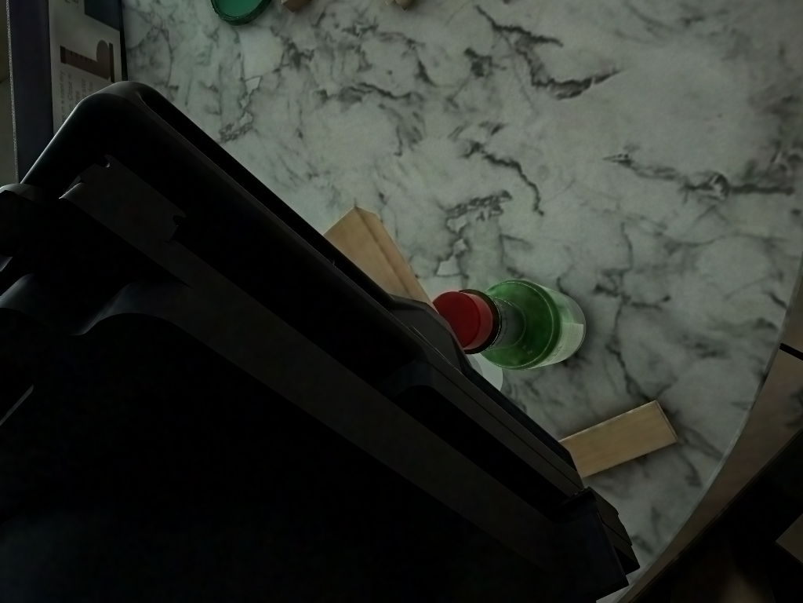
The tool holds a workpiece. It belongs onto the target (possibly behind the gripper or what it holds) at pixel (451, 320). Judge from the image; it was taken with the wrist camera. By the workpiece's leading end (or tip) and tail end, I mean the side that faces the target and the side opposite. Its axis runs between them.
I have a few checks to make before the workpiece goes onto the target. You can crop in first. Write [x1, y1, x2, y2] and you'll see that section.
[230, 170, 550, 490]
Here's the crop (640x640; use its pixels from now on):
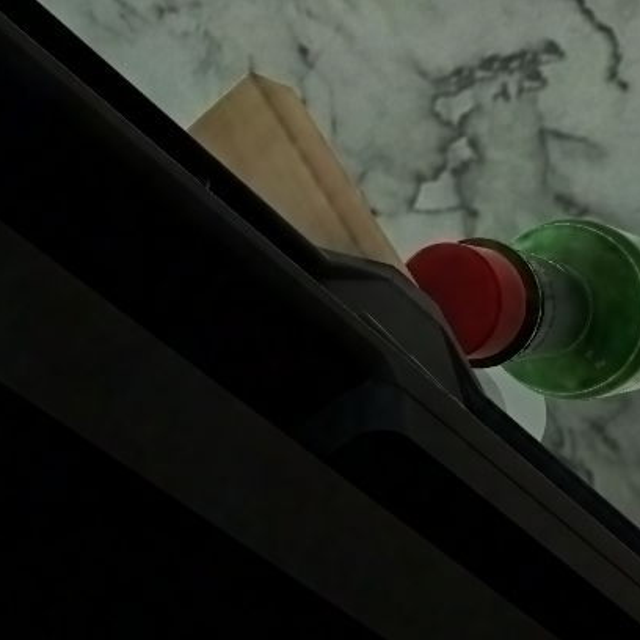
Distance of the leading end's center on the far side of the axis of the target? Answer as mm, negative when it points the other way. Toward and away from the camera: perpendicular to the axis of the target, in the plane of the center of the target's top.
7.8
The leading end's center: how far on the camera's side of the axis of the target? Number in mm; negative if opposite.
-7.8
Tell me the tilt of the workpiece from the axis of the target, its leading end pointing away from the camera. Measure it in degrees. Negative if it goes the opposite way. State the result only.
1
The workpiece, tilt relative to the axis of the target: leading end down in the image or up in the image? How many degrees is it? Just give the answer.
0°
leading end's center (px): (345,297)
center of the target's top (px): (444,300)
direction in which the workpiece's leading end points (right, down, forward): [0.45, 0.05, 0.89]
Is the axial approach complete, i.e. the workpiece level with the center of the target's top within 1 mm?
no
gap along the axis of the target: 26.0 mm
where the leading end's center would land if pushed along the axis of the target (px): (406,300)
